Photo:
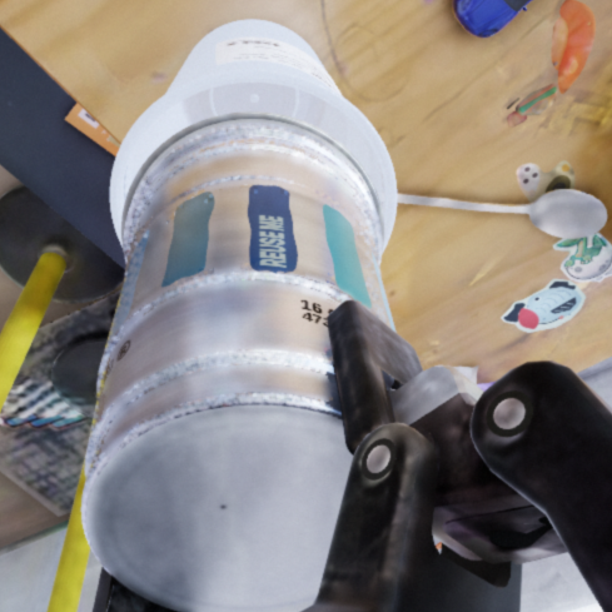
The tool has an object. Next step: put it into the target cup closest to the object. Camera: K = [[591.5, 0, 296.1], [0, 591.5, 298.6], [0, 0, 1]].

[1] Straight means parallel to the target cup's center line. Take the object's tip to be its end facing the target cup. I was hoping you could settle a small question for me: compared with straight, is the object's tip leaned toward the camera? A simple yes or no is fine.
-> No
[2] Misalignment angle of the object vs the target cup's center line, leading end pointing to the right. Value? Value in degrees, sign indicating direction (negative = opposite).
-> 0.4
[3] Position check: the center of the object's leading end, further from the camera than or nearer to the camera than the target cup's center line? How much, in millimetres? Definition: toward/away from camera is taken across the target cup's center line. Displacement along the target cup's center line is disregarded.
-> 4.4 mm nearer
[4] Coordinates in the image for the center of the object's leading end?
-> (254, 242)
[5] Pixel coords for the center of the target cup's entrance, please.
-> (255, 216)
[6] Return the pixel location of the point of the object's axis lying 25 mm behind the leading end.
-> (254, 276)
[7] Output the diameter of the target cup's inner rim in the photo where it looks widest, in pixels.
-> 273
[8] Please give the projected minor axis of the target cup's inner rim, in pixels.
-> 239
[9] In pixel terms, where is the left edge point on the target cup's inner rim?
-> (117, 216)
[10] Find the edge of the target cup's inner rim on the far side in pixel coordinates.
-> (257, 319)
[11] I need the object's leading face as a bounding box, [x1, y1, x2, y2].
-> [122, 111, 383, 346]
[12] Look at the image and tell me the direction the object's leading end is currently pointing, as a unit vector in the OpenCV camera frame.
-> [-0.06, -0.53, 0.85]
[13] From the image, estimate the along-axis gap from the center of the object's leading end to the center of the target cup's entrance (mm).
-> 26.9
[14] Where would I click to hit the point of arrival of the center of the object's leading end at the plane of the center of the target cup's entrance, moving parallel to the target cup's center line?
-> (254, 206)
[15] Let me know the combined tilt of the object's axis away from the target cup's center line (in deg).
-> 6.4
